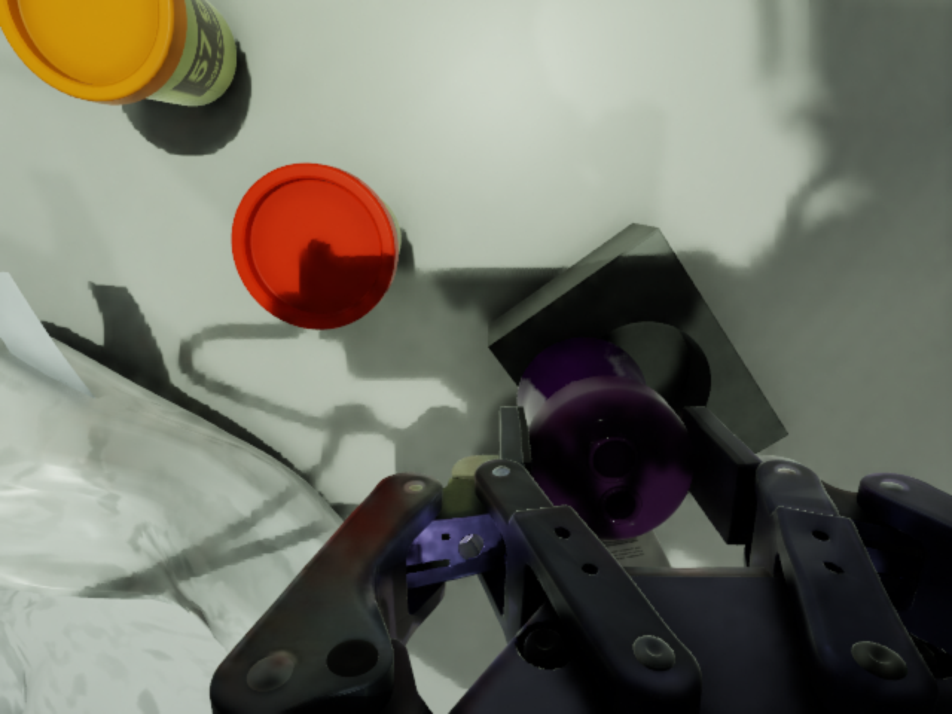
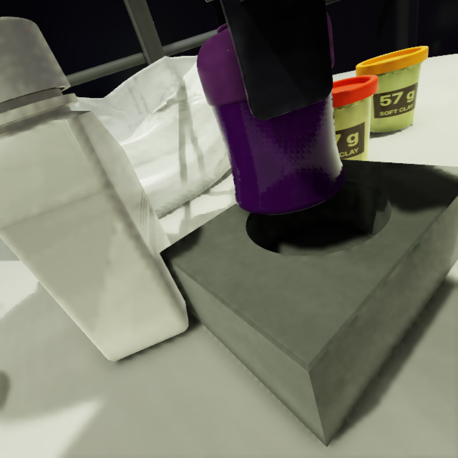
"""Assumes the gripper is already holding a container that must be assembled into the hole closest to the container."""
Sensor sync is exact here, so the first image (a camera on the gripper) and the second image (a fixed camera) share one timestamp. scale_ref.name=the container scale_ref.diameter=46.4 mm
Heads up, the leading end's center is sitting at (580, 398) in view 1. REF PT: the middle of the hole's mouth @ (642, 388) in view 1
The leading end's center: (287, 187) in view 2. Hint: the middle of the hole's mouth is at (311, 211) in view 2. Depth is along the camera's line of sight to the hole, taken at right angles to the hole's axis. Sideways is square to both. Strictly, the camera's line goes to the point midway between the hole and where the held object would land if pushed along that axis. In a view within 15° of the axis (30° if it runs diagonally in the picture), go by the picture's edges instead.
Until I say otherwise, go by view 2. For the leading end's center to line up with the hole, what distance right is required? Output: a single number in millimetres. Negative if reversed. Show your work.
Leading end at (287, 187), hole at (311, 211)
Gap along the axis ≈ 1.5 mm
Pushed straight in, it lands at (288, 190)
Its miss has a component of 19.6 px left
Scale that way ≈ 2.61 px/mm
Offset = 19.6 / 2.61 = 7.5 mm
=> 7.5

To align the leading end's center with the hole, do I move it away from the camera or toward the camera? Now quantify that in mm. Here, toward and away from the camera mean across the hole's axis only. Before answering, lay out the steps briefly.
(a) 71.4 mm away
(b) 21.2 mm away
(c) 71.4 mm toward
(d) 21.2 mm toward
View 2: leading end at (287, 187), hole at (311, 211)
View 1: leading end at (580, 398), hole at (642, 388)
Let g be the gap along the axis, d the offset away from view 2's camera, and s the offset to the right in view 2
s ≈ -7.5 mm
In view 2 it looks 12.0 mm out along the axis: 0.86 g + 0.51 d + 0.02 s = 12.0
In view 1 it looks -9.8 mm out along the axis: 0.42 g - 0.7 d - 0.58 s = -9.8
Solving: g = 1.6 mm, d = 21.2 mm
=> d
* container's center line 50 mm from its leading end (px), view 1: (608, 462)
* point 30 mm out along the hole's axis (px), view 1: (667, 420)
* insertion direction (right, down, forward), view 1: [0.03, -0.28, 0.96]
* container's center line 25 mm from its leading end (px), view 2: (276, 129)
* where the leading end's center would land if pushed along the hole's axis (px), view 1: (580, 396)

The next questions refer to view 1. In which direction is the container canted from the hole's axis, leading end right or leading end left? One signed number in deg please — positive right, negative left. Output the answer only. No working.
0
